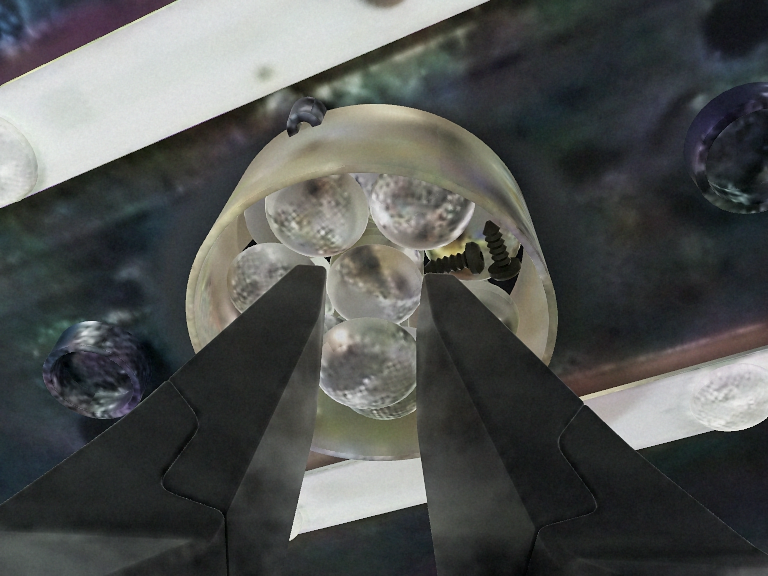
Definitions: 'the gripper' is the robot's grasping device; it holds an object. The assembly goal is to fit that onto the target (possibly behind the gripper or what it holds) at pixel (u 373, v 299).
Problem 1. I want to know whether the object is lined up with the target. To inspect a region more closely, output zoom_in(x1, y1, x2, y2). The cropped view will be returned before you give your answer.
zoom_in(250, 210, 470, 430)
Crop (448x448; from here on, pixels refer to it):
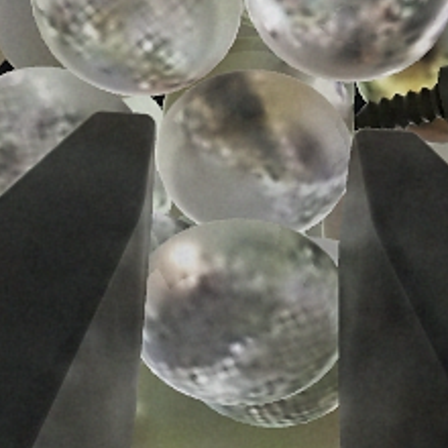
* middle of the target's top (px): [251, 182]
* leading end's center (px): [240, 305]
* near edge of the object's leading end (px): [249, 215]
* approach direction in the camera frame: [0.05, -0.57, 0.82]
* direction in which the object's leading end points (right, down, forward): [-0.01, -0.56, 0.83]
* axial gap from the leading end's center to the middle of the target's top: 14.1 mm
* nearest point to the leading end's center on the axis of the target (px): [238, 300]
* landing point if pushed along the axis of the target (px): [252, 187]
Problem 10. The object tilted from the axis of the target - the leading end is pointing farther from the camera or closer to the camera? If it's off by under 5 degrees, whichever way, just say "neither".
neither
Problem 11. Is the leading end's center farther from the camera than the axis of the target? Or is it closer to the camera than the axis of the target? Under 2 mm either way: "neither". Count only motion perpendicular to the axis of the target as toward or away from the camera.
neither
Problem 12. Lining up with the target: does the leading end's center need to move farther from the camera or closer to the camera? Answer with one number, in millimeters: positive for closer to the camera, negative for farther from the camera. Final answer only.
0.5
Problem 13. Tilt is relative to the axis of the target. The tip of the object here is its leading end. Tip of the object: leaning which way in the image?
Left
